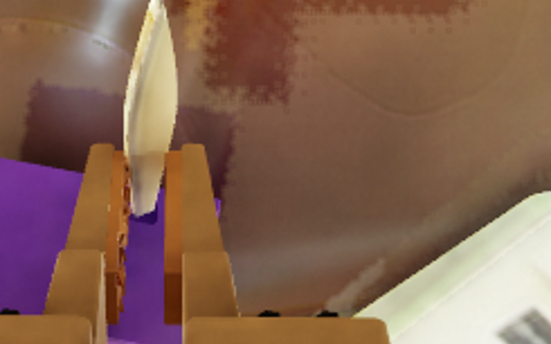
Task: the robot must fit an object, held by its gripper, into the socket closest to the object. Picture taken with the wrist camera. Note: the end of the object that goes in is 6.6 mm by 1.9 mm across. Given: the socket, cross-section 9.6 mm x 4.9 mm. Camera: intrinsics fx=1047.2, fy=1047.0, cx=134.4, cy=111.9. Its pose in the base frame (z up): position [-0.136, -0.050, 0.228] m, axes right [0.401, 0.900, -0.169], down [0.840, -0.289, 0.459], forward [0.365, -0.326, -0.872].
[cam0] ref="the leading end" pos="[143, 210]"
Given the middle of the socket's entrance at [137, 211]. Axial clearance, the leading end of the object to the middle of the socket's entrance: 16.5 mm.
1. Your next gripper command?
Roll the object 36.8° clockwise, as seen from its rear end. Shift the object 1.3 mm left and 8.4 mm to the far side. Then push it straight in.
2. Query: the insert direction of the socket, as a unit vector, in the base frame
[0.76, -0.43, -0.48]
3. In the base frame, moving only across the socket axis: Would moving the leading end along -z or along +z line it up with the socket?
-z
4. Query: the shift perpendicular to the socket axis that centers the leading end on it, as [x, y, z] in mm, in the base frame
[-4.7, -0.5, -7.1]
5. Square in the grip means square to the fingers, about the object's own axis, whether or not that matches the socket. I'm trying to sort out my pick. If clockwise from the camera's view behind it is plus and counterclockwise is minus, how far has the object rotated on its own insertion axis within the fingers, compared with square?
-25.9°
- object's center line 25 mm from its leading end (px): [147, 143]
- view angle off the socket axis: 27.6°
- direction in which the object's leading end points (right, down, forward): [-0.03, 0.57, 0.82]
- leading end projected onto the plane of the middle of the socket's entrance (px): [142, 246]
